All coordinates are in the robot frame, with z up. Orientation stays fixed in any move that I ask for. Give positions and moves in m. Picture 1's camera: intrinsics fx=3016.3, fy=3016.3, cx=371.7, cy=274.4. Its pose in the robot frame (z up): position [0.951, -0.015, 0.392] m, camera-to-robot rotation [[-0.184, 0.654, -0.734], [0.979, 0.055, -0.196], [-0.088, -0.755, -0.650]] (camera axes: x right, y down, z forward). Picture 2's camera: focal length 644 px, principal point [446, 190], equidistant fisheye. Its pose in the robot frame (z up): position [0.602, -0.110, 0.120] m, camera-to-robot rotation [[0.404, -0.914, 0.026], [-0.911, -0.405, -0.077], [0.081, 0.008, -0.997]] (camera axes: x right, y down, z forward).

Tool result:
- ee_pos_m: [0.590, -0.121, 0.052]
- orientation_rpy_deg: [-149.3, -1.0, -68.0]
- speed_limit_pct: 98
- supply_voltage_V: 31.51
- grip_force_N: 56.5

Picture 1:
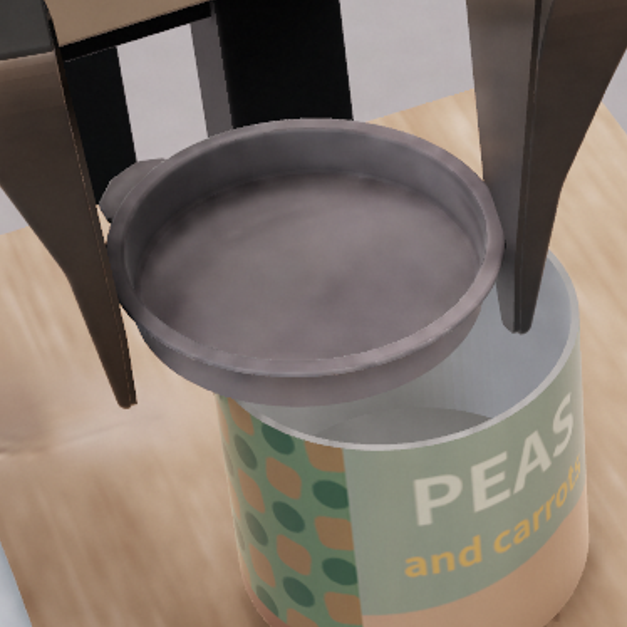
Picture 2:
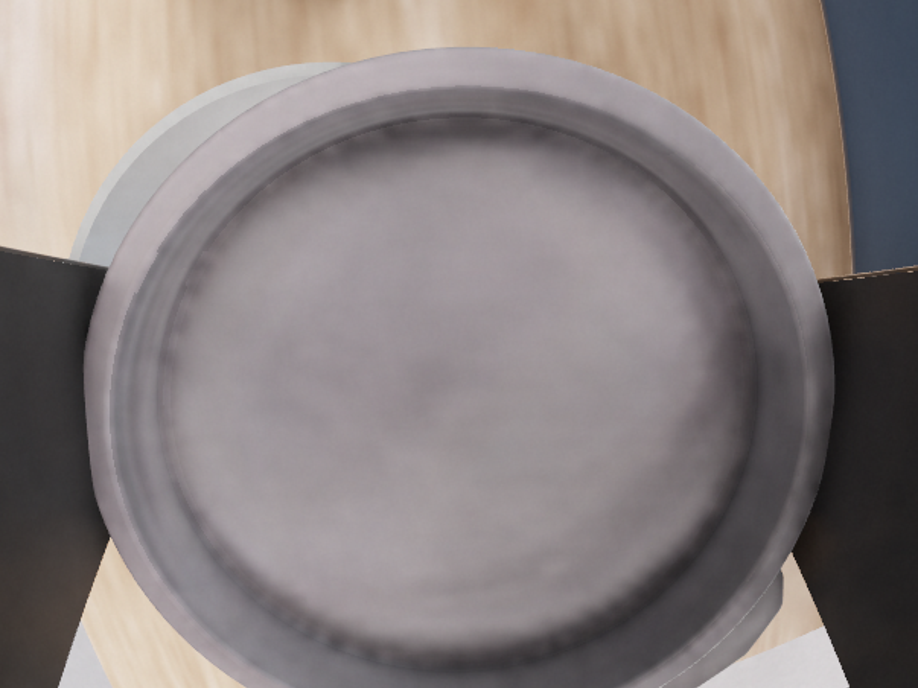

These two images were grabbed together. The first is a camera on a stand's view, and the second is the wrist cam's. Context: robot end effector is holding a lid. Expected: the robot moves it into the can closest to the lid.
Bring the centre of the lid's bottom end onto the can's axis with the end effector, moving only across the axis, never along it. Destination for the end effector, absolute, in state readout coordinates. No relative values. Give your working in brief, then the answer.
Now at [0.590, -0.121, 0.052]
Move by [-0.002, 0.013, 0.000]
x: 0.590 - 0.002 = 0.588
y: -0.121 + 0.013 = -0.108
z: 0.052 + 0.000 = 0.052
Answer: [0.588, -0.108, 0.052]
